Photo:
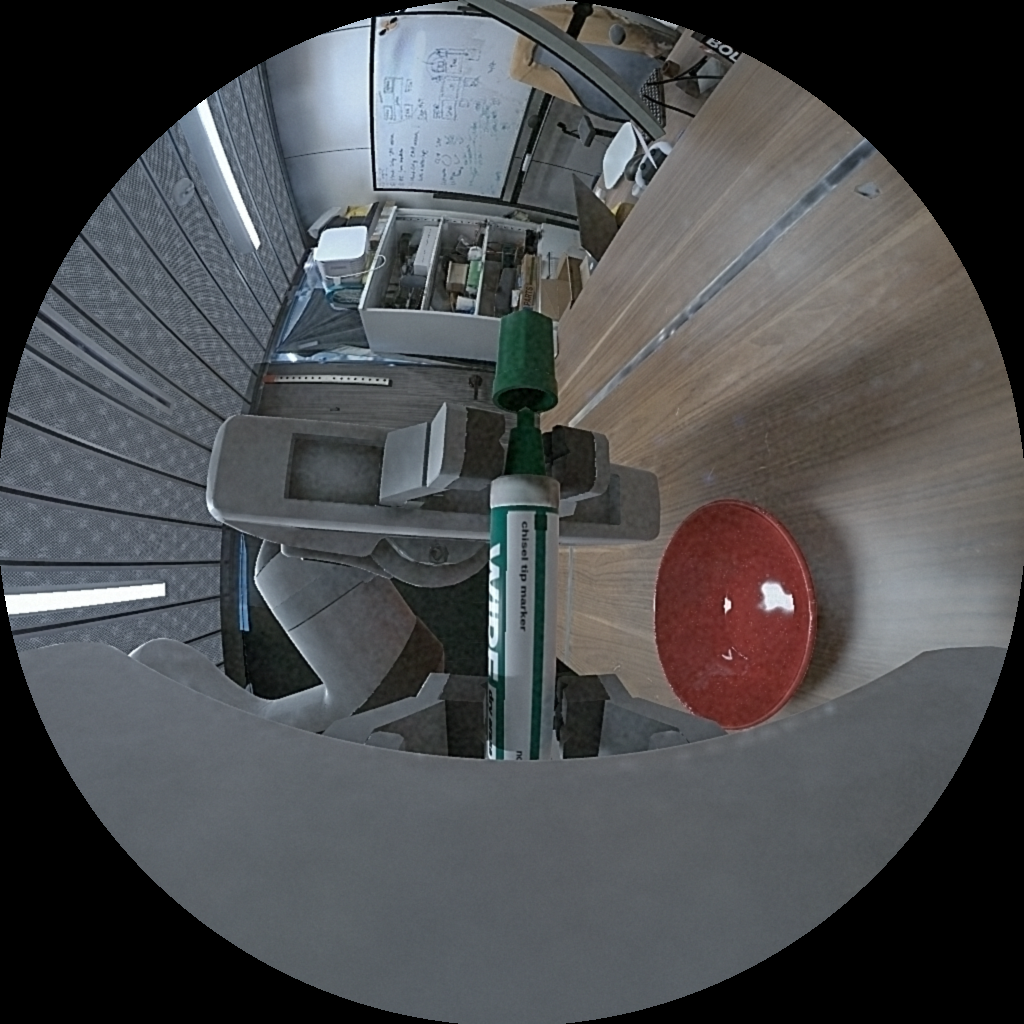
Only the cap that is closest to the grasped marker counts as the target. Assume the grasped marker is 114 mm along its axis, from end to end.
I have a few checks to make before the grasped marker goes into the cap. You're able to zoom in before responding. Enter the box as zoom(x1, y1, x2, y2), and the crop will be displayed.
zoom(420, 320, 630, 530)
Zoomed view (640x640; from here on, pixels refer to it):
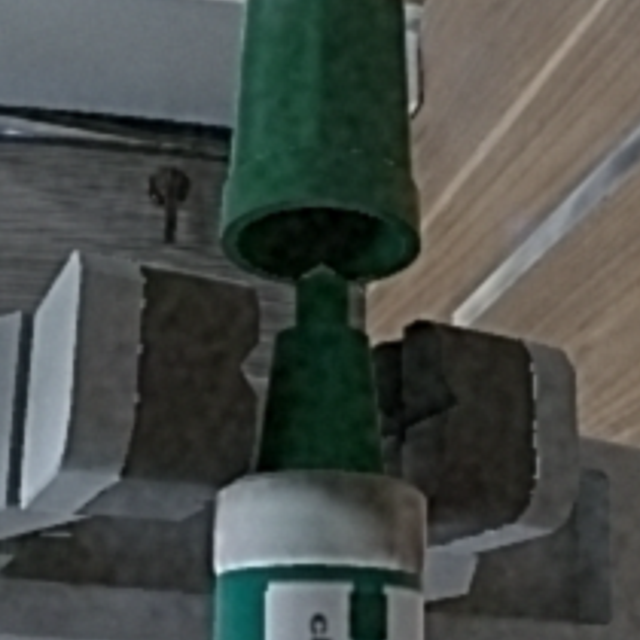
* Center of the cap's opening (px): [320, 246]
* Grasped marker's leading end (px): [322, 263]
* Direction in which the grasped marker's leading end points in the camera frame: [0.02, -0.99, 0.12]
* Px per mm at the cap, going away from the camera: 5.0
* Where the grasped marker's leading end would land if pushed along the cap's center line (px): [323, 235]
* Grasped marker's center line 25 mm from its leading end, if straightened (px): [316, 552]
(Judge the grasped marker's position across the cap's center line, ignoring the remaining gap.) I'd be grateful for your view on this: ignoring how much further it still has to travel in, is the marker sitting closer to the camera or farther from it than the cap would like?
closer
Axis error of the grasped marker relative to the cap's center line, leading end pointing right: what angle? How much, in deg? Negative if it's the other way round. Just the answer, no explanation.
-0.6
